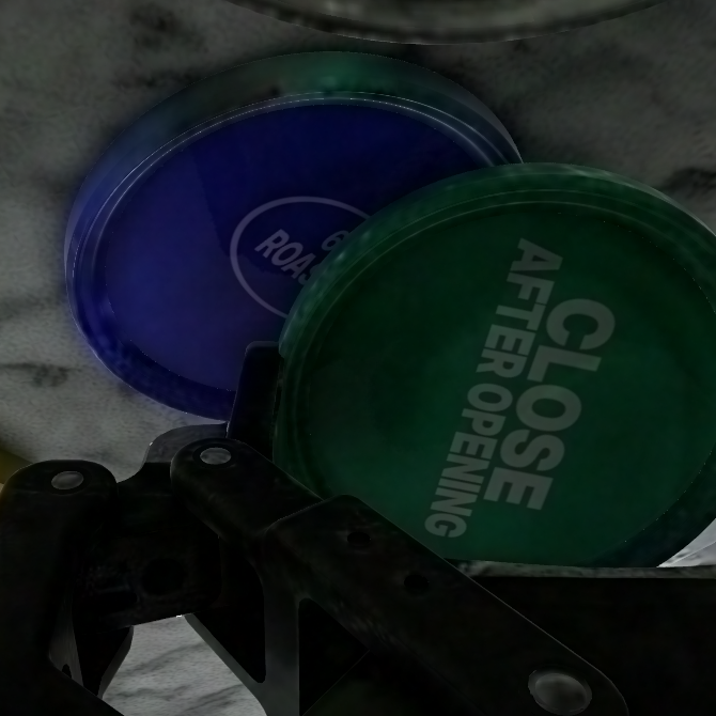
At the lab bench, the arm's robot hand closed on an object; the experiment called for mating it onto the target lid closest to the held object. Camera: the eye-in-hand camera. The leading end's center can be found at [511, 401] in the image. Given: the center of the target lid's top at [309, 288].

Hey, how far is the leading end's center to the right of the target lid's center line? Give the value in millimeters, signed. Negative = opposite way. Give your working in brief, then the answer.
Leading end at [511, 401], target lid at [309, 288]
Gap along the axis ≈ 24.1 mm
Pushed straight on, it lands at [474, 304]
Its miss has a component of 152.5 px to the right
Scale that way ≈ 5.32 px/mm
Offset = 152.5 / 5.32 = 28.7 mm
Answer: +28.7
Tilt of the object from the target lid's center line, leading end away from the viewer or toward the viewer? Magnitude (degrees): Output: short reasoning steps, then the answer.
If it were straight, the object would be seen about 57° from end-on
It's seen about 32° from end-on
Its rear end leans 57 - 32 = 25° toward the viewer, so its leading end points away from the viewer
Answer: 25° away
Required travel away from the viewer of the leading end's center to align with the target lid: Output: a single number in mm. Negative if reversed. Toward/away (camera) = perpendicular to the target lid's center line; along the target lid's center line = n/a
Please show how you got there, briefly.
Leading end at [511, 401], target lid at [309, 288]
Gap along the axis ≈ 24.1 mm
Pushed straight on, it lands at [474, 304]
Its miss has a component of 65.8 px away from the viewer
Scale that way ≈ 3.47 px/mm
Offset = 65.8 / 3.47 = 19.0 mm
Answer: -19.0
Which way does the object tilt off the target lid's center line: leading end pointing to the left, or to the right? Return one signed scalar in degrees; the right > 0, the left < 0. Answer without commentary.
+4
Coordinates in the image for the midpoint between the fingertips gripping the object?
[502, 363]
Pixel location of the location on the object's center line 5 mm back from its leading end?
[516, 415]
